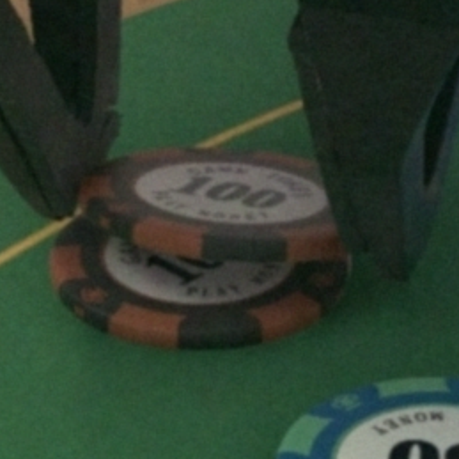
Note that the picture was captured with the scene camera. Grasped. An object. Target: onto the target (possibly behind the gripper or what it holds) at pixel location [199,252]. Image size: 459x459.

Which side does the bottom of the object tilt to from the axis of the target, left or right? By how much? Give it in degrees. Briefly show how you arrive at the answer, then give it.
Bottom at (229, 215)
10 mm back along its center line: (235, 142)
If it were straight, that would be at (229, 149)
The difference has a component of 6.1 px right
At about 7.69 px/mm, that's 6.1 / 7.69 = 0.8 mm
Its top leans asin(0.8 / 10) = 5° that way, so its bottom points left
So: left, 5°
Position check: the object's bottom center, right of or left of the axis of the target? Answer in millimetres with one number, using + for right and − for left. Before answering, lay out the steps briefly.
Bottom at (229, 215), target at (199, 252)
Gap along the axis ≈ 6.6 mm
Pushed straight on, it lands at (229, 258)
Its miss has a component of 29.7 px right
Scale that way ≈ 7.57 px/mm
Offset = 29.7 / 7.57 = 3.9 mm
So: 3.9
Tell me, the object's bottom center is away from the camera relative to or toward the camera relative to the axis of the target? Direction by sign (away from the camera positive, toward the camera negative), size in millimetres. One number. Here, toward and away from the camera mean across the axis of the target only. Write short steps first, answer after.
Bottom at (229, 215), target at (199, 252)
Gap along the axis ≈ 6.6 mm
Pushed straight on, it lands at (229, 258)
Its miss has a component of 5.8 px toward the camera
Scale that way ≈ 3.9 px/mm
Offset = 5.8 / 3.9 = 1.5 mm
So: -1.5
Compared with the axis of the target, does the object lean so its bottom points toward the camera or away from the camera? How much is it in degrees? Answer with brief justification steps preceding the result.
If it were straight, the object would be seen about 59° from end-on
It's seen about 72° from end-on
Its top leans 72 - 59 = 13° away from the camera, so its bottom points toward the camera
So: toward, 13°
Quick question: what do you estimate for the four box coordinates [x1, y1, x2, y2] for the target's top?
[52, 179, 350, 331]
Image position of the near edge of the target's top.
(199, 332)
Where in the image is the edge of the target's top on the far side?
(199, 177)
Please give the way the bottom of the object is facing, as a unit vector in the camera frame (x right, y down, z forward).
[-0.05, 0.94, 0.33]
